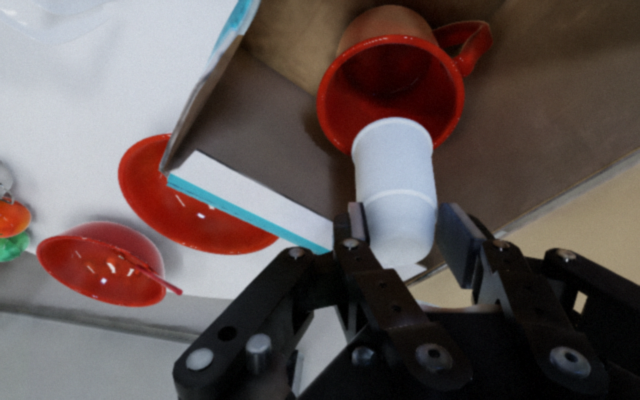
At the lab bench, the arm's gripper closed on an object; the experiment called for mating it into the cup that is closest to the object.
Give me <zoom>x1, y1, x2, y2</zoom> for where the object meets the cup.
<zoom>210, 0, 550, 340</zoom>
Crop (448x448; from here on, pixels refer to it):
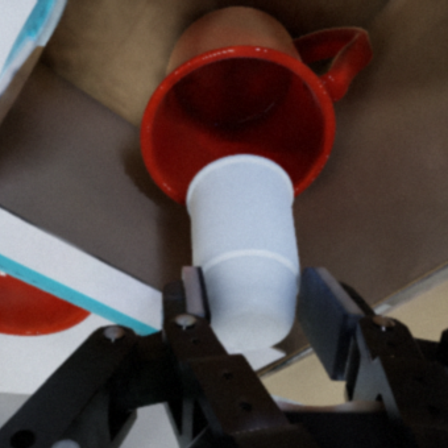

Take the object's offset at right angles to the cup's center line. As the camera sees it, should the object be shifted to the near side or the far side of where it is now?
the near side

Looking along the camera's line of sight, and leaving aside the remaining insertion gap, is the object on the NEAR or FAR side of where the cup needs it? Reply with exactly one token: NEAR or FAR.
FAR

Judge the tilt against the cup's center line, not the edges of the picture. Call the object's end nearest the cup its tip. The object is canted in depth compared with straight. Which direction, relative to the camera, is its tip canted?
Toward the camera

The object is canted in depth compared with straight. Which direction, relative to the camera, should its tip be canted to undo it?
Away from the camera
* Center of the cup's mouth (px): [234, 144]
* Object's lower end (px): [238, 196]
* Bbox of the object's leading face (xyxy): [186, 152, 292, 234]
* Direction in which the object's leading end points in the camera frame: [0.08, -0.73, 0.68]
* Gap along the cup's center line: 31 mm
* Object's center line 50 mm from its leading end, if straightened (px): [242, 280]
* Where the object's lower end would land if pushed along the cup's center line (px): [236, 157]
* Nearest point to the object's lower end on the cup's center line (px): [236, 183]
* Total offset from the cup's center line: 7 mm
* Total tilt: 2°
